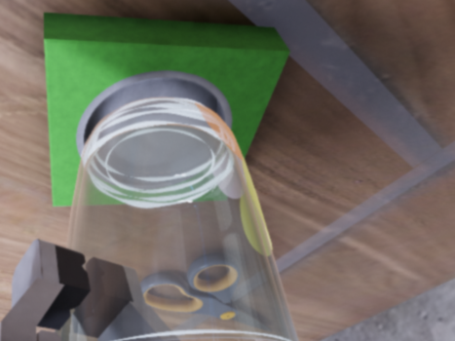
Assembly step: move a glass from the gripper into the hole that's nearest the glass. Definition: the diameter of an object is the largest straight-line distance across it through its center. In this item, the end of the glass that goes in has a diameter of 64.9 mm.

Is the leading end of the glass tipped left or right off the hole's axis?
right
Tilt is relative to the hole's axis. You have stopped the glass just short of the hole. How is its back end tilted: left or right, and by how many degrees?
Left, 8°
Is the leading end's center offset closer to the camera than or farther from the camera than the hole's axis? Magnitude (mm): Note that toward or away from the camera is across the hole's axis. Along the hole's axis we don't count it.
closer, 10.1 mm
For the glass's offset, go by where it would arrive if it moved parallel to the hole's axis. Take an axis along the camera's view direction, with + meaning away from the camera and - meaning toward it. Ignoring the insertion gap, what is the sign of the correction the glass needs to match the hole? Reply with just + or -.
+
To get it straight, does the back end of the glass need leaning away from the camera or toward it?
Toward the camera
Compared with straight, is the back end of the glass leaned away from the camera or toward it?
Away from the camera
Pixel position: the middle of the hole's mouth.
[155, 138]
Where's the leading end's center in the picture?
[159, 141]
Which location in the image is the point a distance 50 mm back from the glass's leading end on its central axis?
[167, 249]
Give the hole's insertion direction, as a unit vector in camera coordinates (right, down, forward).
[-0.17, -0.77, 0.62]
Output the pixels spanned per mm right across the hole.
2.2
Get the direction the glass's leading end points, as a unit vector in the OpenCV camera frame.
[-0.06, -0.86, 0.50]
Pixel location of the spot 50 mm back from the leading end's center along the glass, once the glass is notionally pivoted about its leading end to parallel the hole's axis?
[183, 238]
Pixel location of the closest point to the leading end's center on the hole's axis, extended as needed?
[160, 157]
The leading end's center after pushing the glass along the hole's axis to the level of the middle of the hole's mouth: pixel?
[154, 121]
